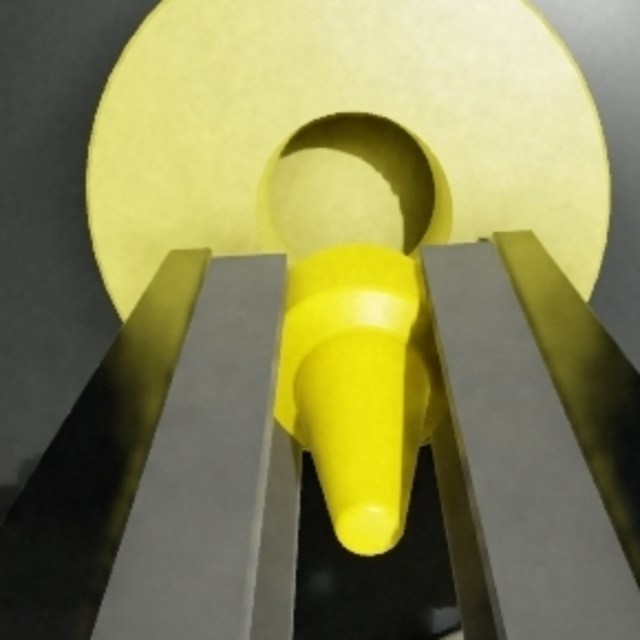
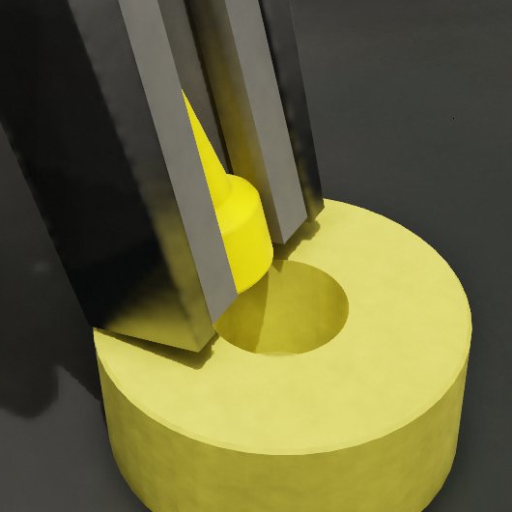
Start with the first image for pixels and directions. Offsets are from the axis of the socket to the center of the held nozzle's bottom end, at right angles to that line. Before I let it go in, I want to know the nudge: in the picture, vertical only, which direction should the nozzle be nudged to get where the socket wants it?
Up

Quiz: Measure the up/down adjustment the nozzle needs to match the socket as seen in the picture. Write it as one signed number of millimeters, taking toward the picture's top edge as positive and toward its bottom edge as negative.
+11.8 mm

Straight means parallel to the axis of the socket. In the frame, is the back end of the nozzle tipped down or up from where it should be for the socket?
down

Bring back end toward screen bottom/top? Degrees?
Toward screen top, 13°

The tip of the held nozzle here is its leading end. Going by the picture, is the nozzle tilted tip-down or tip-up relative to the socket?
tip-up
